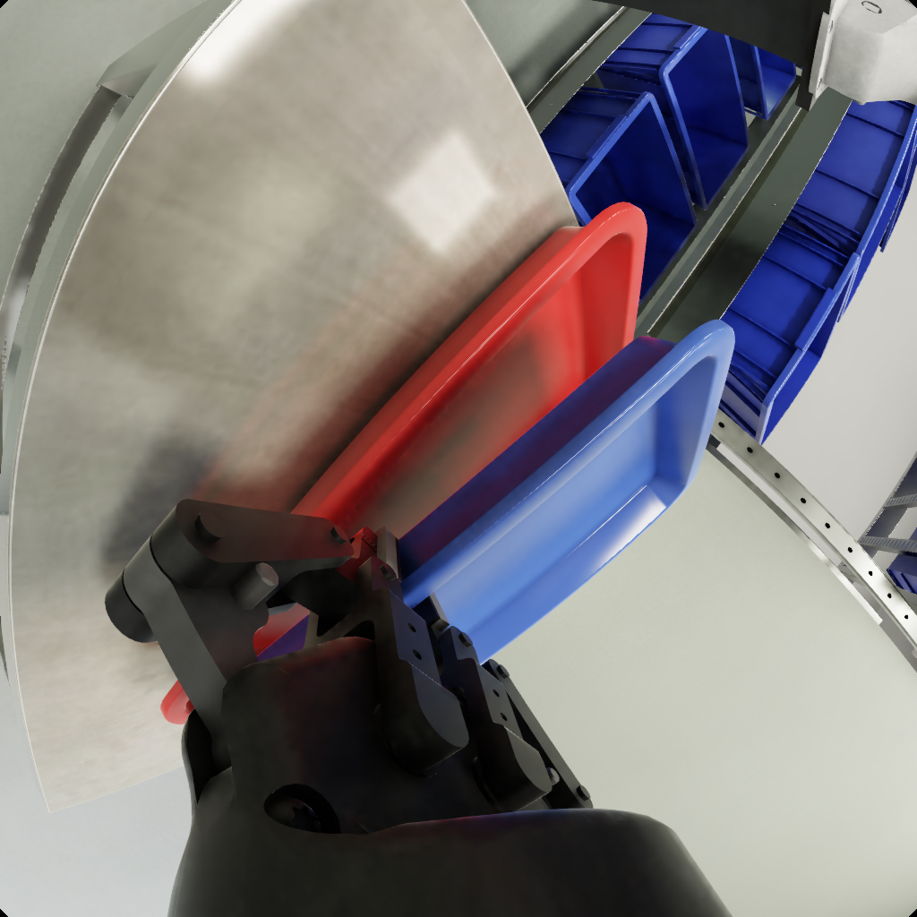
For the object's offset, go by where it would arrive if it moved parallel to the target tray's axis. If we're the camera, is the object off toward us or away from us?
toward us
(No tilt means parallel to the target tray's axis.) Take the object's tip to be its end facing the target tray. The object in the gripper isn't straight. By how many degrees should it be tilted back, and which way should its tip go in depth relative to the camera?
7°, tip toward the camera
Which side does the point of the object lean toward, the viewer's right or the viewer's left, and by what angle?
The viewer's right, 7°
